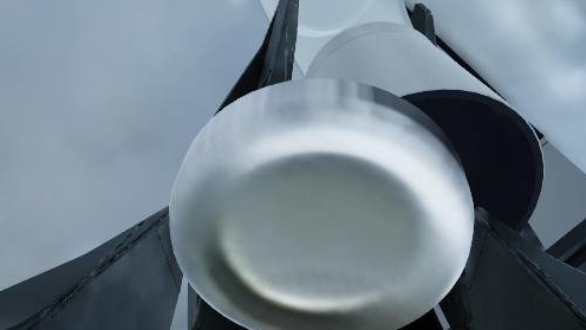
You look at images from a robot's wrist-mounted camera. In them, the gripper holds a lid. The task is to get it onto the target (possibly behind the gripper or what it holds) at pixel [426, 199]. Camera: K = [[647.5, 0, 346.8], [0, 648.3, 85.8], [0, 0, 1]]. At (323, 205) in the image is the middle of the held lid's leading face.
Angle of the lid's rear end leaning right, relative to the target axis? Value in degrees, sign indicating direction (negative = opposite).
-10
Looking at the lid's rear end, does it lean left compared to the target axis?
yes
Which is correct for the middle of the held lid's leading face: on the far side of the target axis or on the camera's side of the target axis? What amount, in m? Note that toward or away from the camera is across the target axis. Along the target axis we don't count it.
camera's side, 0.0149 m
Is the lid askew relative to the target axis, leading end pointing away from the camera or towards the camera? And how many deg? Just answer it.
away, 3 degrees
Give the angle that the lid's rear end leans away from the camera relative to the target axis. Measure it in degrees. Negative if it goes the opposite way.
-3
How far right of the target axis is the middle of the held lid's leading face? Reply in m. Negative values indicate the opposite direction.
-0.0235
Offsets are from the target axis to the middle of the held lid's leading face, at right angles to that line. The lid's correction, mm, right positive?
23.5 mm
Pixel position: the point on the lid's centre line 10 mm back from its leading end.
(321, 235)
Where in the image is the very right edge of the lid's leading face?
(464, 170)
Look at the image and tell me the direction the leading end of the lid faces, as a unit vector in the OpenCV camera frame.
[0.00, -0.48, 0.88]
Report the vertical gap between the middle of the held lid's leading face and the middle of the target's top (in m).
0.0070 m
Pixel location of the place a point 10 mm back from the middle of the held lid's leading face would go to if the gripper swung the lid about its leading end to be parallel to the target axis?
(330, 235)
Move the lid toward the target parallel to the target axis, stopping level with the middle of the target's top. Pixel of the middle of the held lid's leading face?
(318, 186)
